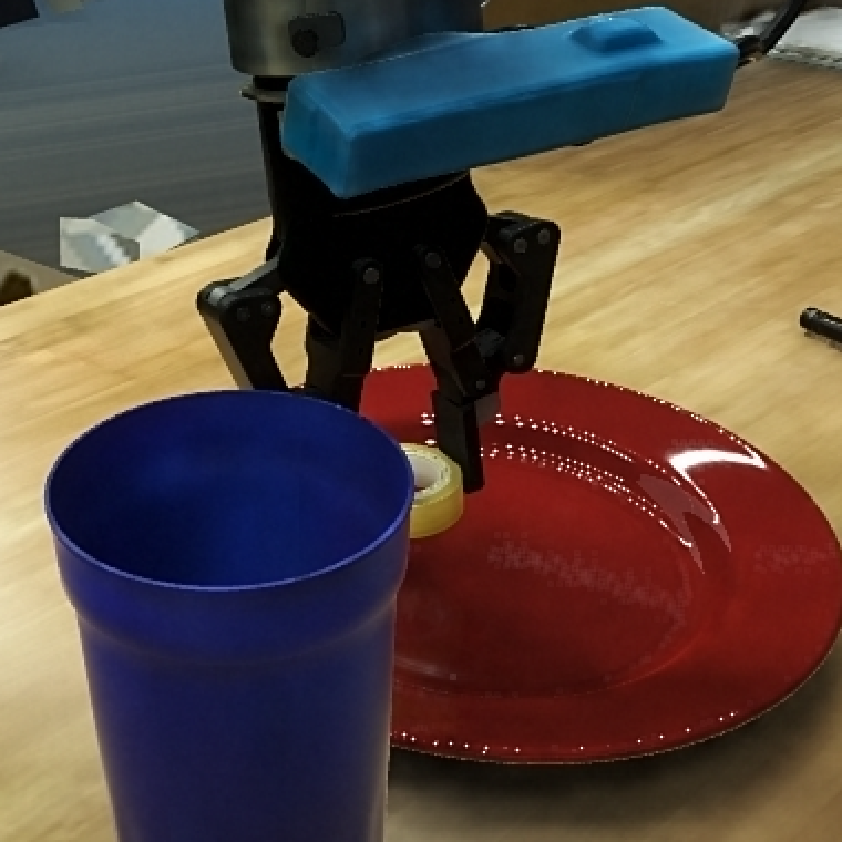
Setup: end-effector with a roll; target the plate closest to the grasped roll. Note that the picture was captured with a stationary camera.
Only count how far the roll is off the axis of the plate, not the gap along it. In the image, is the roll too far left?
Yes
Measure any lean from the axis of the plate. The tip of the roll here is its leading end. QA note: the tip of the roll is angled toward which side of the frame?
Right
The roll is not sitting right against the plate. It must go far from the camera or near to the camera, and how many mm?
Far from the camera, by 9.3 mm.
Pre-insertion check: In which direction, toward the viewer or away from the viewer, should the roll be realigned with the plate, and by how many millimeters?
Away from the viewer, 9.3 mm
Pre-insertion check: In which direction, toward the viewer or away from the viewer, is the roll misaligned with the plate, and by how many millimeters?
Toward the viewer, 9.3 mm
